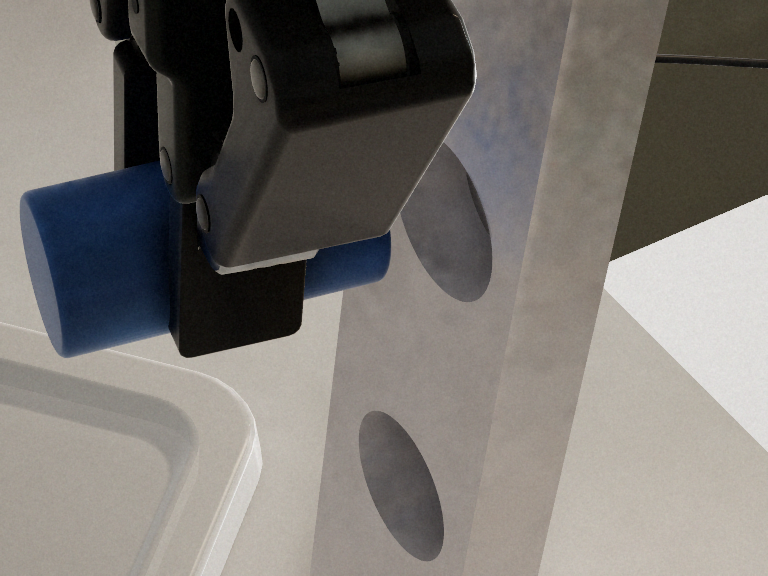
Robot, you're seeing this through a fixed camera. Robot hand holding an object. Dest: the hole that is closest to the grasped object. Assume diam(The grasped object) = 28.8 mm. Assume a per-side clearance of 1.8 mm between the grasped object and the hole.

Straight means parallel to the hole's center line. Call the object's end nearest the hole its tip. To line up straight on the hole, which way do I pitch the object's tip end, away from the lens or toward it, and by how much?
Away from the lens, 10°
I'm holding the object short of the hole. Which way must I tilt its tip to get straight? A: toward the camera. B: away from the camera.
B
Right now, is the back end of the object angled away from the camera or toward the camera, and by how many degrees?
Away from the camera, 10 degrees
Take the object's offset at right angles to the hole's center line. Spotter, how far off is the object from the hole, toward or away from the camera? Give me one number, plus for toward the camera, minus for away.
+8.9 mm
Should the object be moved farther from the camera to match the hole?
Yes
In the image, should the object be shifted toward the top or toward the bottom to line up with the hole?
Toward the bottom
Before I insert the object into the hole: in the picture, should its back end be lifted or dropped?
Dropped
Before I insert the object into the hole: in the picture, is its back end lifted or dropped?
Lifted
